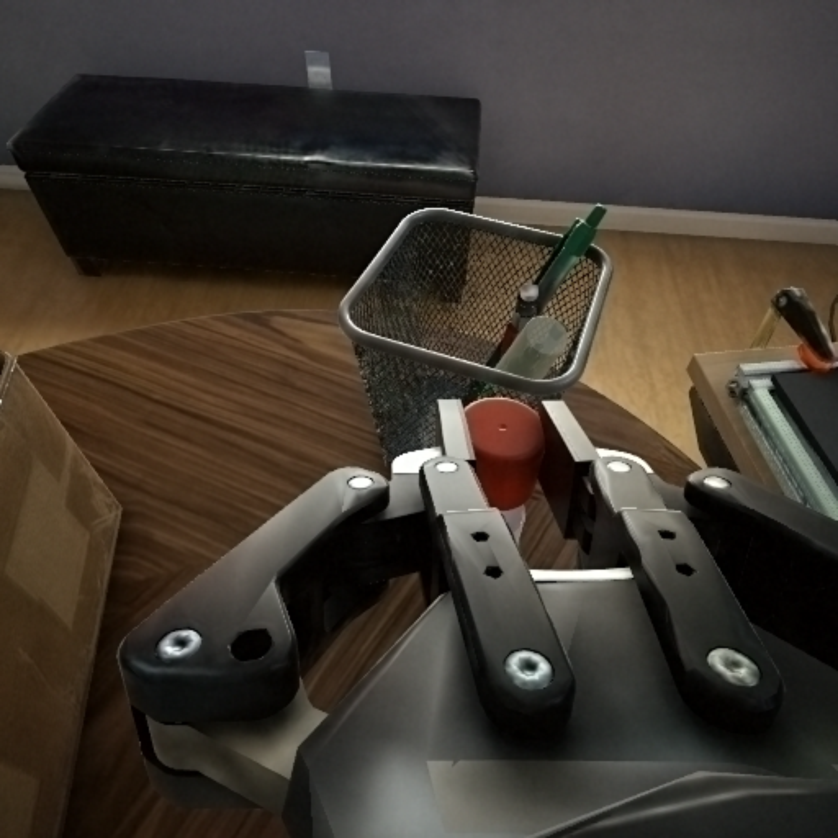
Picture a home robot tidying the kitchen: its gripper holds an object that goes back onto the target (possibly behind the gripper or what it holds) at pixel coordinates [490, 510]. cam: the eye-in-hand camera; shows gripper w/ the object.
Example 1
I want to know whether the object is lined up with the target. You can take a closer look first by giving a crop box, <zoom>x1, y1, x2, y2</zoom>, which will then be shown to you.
<zoom>370, 340, 590, 560</zoom>
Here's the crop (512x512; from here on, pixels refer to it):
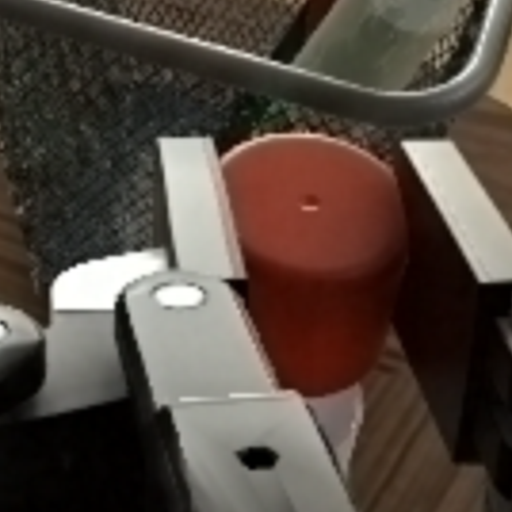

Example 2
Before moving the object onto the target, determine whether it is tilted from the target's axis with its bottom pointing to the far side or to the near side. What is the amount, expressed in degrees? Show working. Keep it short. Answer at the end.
Bottom at (285, 317)
20 mm back along its center line: (307, 211)
If it were straight, that would be at (307, 223)
The difference has a component of 12.4 px to the far side
At about 6.58 px/mm, that's 12.4 / 6.58 = 1.9 mm
Its top leans asin(1.9 / 20) = 5° that way, so its bottom points to the near side
=> Near side, 5°

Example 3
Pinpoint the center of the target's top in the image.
(280, 396)

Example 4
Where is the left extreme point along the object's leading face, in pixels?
(187, 293)

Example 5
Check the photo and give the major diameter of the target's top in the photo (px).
169 px

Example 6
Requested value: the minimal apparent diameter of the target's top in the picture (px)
142 px

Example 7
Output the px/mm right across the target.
7.2

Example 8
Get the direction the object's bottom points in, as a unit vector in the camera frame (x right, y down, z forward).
[-0.04, 0.70, 0.71]

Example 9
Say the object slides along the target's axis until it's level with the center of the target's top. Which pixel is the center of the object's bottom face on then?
(267, 393)

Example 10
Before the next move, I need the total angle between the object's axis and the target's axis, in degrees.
6°
